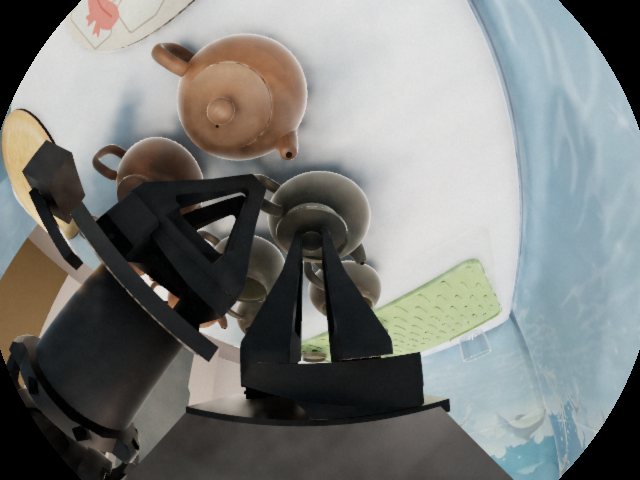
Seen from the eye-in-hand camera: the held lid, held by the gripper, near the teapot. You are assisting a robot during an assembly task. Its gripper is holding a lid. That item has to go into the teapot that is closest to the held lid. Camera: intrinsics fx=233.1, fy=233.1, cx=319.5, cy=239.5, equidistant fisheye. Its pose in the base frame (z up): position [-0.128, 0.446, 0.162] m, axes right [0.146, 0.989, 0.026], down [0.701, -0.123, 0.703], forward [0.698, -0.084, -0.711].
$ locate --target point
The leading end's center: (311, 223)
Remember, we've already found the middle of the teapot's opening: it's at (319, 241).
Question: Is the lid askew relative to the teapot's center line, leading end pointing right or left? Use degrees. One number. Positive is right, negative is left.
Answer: 0

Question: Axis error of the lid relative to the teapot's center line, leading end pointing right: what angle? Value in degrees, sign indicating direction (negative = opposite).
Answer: 0

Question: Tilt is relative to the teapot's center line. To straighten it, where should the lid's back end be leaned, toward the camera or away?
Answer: It should be leaned toward the camera.

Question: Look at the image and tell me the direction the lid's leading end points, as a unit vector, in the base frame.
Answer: [-0.09, 0.01, -1.00]

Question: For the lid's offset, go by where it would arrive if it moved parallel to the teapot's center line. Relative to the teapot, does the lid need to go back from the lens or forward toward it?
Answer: Back from the lens, 20.0 mm.

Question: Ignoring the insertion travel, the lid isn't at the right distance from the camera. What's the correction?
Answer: Move it farther from the camera.

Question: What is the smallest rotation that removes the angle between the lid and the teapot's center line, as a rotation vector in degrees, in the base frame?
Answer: [-1, -5, 0]

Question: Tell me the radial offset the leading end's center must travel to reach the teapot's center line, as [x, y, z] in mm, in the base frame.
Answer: [20.6, 2.1, 0.0]

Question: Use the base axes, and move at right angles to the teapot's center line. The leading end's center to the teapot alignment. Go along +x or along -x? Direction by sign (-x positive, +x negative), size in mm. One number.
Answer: -20.6

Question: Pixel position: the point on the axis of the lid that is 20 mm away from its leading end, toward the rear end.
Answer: (311, 247)

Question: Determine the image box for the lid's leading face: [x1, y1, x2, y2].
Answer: [284, 202, 339, 241]

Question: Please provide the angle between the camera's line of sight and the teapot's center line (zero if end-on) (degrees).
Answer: 45°

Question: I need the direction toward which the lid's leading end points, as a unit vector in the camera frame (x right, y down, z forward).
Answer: [-0.03, -0.76, 0.65]

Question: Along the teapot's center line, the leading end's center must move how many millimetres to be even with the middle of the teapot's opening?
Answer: 3.1 mm

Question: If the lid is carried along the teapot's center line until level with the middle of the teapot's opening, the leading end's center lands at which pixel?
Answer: (311, 220)

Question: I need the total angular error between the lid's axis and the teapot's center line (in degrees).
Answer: 5°
